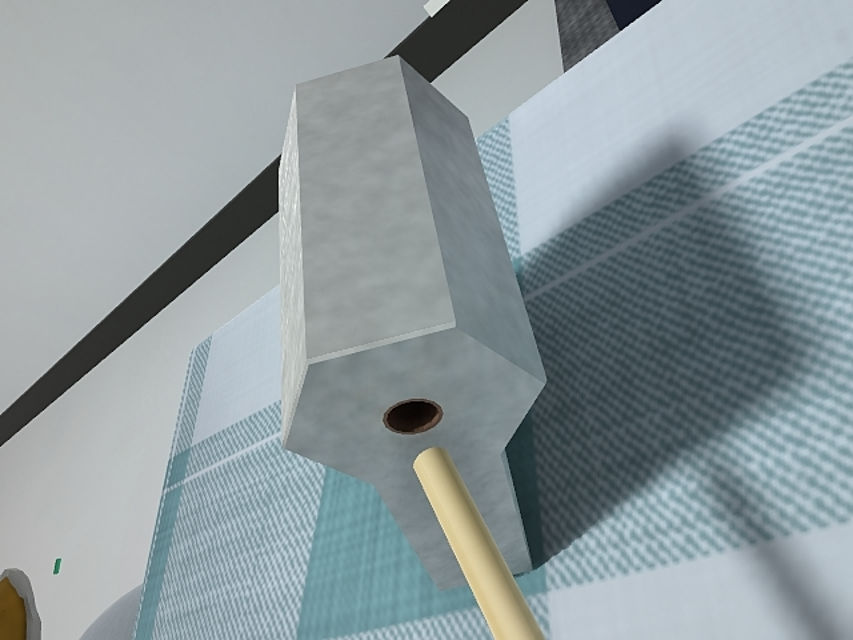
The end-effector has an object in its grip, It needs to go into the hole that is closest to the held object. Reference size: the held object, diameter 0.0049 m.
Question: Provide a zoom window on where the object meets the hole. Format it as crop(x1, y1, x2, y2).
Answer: crop(340, 360, 590, 610)
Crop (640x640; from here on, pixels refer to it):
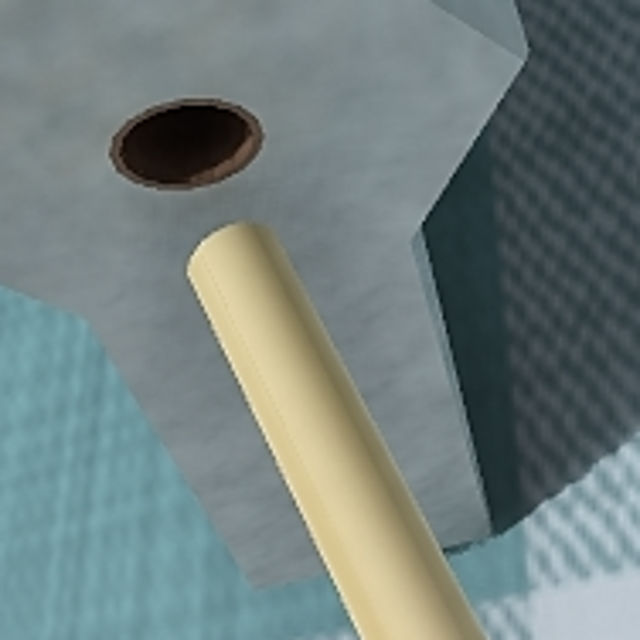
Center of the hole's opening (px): [186, 145]
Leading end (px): [228, 248]
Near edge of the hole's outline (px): [180, 105]
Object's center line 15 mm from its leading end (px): [352, 495]
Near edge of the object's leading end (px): [224, 220]
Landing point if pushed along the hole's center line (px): [221, 199]
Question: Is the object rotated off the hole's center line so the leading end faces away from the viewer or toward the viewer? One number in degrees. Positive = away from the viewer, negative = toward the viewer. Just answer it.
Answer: 2
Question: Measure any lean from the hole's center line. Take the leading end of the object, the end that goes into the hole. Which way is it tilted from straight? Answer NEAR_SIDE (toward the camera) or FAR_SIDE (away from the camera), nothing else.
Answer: FAR_SIDE
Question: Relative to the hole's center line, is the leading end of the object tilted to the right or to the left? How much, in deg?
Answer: Left, 15°
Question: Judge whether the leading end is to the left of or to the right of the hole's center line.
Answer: Right
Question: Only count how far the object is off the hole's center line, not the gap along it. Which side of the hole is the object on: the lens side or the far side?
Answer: the far side
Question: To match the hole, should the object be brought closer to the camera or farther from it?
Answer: Closer
